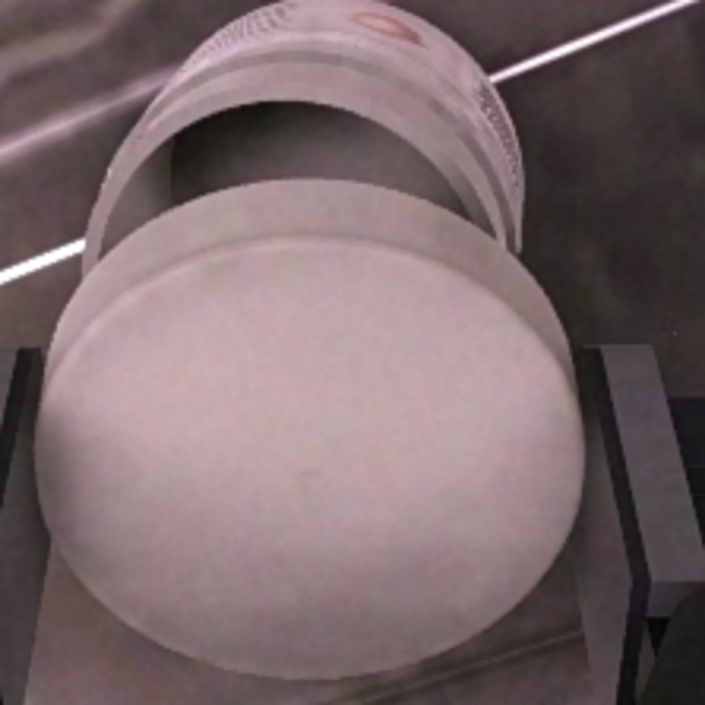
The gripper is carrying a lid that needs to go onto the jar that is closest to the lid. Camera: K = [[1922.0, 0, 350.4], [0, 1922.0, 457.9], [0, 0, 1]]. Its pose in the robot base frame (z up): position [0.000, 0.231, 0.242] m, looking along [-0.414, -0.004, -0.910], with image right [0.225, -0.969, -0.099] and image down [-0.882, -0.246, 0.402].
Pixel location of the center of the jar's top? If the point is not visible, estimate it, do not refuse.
(291, 295)
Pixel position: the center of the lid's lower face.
(310, 411)
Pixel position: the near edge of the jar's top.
(359, 93)
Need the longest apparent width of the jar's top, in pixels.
428 px
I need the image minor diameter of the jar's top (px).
399 px
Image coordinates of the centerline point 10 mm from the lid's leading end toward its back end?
(310, 471)
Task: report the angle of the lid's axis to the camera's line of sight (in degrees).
36 degrees
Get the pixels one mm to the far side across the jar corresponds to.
8.7
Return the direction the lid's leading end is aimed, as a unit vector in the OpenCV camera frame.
[-0.01, -0.60, 0.80]
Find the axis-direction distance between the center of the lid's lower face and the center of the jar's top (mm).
17.0 mm
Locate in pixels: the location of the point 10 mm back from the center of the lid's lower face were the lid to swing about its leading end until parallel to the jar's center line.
(298, 450)
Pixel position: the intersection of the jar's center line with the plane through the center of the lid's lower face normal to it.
(269, 350)
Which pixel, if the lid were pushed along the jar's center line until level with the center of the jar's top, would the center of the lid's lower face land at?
(328, 351)
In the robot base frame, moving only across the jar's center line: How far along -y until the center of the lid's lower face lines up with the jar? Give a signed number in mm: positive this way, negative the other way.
-5.4
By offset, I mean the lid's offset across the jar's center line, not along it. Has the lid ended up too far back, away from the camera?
Yes
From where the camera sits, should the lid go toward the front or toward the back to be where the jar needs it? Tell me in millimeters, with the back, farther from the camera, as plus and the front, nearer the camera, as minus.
-4.7 mm
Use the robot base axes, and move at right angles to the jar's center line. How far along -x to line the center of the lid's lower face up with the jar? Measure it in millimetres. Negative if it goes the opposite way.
-5.3
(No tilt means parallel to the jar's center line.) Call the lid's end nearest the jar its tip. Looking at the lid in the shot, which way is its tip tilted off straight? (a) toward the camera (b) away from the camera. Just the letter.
a
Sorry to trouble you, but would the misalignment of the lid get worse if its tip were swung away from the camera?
No
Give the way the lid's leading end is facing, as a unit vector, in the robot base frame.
[0.20, 0.16, -0.97]
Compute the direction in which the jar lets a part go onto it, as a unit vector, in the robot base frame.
[0.00, 0.00, -1.00]
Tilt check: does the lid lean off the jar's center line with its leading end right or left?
left
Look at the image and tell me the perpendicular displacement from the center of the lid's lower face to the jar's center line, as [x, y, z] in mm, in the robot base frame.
[5.3, 5.4, 0.0]
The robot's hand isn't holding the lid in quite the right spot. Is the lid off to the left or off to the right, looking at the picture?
It's off to the right.
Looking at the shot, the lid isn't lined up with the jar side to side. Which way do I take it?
Left
